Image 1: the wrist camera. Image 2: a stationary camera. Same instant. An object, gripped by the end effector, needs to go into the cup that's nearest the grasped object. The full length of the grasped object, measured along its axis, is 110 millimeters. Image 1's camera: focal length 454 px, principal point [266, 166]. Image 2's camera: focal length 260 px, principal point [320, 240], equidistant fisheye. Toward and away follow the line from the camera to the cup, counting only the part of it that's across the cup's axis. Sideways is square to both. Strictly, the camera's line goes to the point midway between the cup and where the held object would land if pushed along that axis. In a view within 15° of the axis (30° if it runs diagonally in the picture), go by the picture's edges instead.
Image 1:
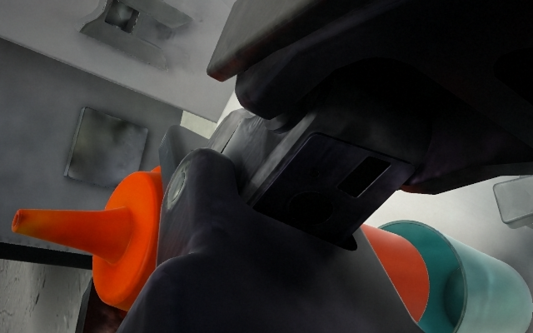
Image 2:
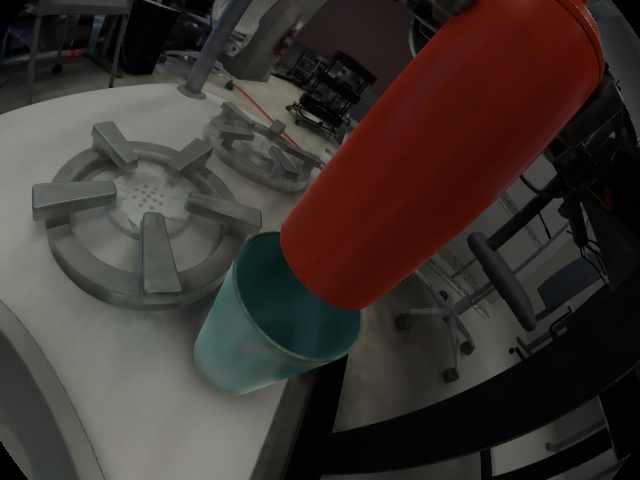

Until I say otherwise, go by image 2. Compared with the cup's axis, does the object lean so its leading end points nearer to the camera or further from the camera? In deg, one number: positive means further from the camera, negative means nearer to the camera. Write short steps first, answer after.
If it were straight, the object would be seen about 58° from end-on
It's seen about 57° from end-on
Its rear end leans 58 - 57 = 1° nearer to the camera, so its leading end points further from the camera
Answer: 1

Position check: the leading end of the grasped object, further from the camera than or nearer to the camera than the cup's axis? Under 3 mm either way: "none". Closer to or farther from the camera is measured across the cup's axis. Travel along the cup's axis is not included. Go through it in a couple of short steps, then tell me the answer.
Image 2: leading end at [331, 258], cup at [305, 289]
Image 1: leading end at [382, 284], cup at [400, 286]
Let g be the gap along the axis, d the offset away from image 2's camera, and s the offset downward in image 2
s ≈ -1.2 mm
In image 2 it looks 11.3 mm out along the axis: 0.75 g + 0.66 d + 0.01 s = 11.3
In image 1 it looks 5.5 mm out along the axis: 0.53 g - 0.6 d + 0.59 s = 5.5
Solving: g = 13.6 mm, d = 1.7 mm
Answer: none
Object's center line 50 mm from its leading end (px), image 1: [269, 263]
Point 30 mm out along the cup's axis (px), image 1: [345, 277]
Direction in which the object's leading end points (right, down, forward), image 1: [0.74, 0.27, 0.62]
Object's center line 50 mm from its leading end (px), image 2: [463, 121]
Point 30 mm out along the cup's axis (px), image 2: [371, 224]
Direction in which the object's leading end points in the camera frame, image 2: [-0.57, 0.63, 0.52]
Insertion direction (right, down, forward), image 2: [-0.58, 0.63, 0.52]
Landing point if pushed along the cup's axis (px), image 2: [305, 284]
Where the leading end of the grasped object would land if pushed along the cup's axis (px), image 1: [404, 288]

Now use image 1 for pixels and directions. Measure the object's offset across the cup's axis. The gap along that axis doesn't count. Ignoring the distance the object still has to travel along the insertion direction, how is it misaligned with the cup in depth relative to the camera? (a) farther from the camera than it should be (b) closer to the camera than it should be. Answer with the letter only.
b

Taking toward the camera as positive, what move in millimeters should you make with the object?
-2.0 mm

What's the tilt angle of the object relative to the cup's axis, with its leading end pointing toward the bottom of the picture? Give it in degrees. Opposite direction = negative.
1

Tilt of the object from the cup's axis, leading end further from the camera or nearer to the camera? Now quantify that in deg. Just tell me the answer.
0°
